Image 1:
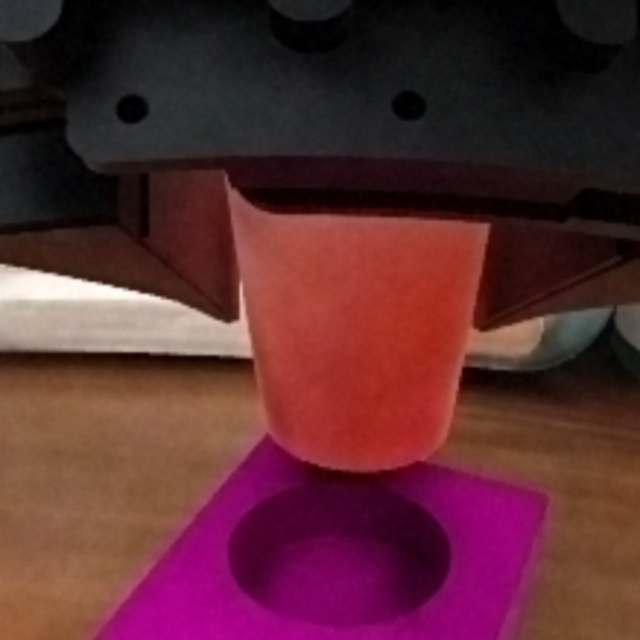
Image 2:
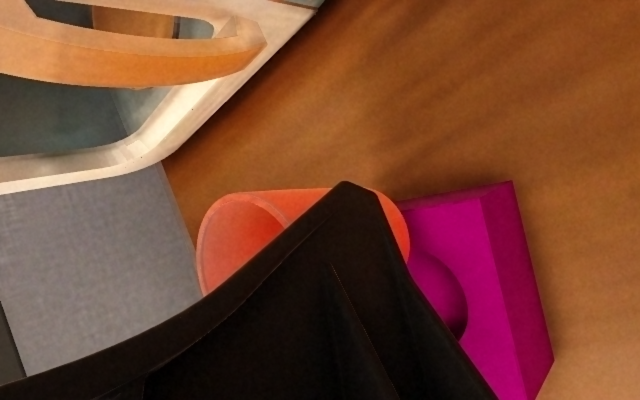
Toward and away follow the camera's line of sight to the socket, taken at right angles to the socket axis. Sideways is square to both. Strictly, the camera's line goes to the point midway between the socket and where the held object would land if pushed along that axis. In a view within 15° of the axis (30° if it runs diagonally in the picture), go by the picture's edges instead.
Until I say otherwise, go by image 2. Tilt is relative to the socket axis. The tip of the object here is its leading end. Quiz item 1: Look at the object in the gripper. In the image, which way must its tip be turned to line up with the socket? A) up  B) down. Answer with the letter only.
A

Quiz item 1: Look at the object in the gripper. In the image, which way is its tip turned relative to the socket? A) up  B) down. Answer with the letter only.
B

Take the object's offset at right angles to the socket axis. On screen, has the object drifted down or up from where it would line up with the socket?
Up

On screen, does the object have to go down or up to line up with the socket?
Down
